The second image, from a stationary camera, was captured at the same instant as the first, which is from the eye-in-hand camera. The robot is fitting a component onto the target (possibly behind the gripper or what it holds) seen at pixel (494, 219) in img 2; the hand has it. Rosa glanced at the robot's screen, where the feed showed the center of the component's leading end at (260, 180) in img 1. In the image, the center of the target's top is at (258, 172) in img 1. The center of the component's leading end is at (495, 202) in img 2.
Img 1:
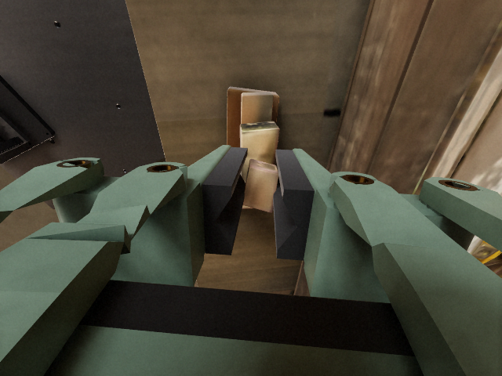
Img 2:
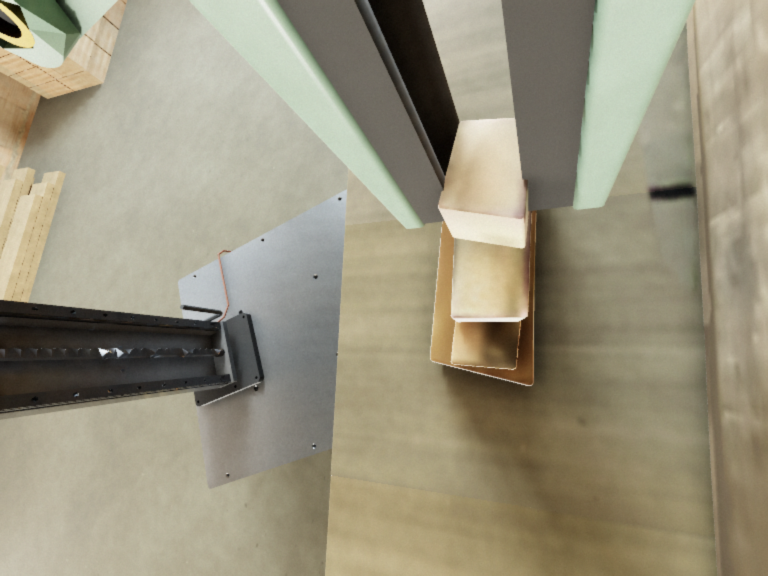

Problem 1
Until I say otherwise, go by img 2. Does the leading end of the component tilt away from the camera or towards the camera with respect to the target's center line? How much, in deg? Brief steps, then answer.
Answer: Leading end at (495, 202)
10 mm back along its center line: (487, 172)
If it were straight, that would be at (497, 177)
The difference has a component of 6.3 px away from the camera
At about 5.14 px/mm, that's 6.3 / 5.14 = 1.2 mm
Its rear end leans asin(1.2 / 10) = 7° that way, so its leading end points towards the camera
=> 7° towards
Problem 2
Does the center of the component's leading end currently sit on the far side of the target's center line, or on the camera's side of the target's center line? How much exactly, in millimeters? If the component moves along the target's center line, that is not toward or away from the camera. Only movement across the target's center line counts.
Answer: 0.1 mm to the far side
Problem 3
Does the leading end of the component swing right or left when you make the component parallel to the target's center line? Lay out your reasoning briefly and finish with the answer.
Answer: Leading end at (495, 202)
10 mm back along its center line: (487, 172)
If it were straight, that would be at (497, 177)
The difference has a component of 10.6 px left
At about 5.9 px/mm, that's 10.6 / 5.9 = 1.8 mm
Its rear end leans asin(1.8 / 10) = 10° that way, so its leading end points right
=> Left
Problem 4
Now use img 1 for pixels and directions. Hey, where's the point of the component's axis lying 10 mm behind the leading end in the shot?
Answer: (260, 188)
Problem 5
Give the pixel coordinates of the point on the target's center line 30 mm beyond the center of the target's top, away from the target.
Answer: (268, 205)
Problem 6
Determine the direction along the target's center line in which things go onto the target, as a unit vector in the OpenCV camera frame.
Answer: [-0.10, -0.52, 0.85]
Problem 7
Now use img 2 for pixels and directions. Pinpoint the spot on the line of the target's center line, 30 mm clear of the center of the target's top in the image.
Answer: (501, 135)
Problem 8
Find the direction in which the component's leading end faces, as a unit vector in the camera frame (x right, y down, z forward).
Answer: [0.46, 0.32, 0.83]
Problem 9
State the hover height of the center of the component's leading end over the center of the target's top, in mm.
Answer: 8.7
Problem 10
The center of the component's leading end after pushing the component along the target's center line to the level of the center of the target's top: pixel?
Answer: (494, 219)
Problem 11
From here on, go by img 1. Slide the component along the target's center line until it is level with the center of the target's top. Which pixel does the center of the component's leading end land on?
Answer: (258, 172)
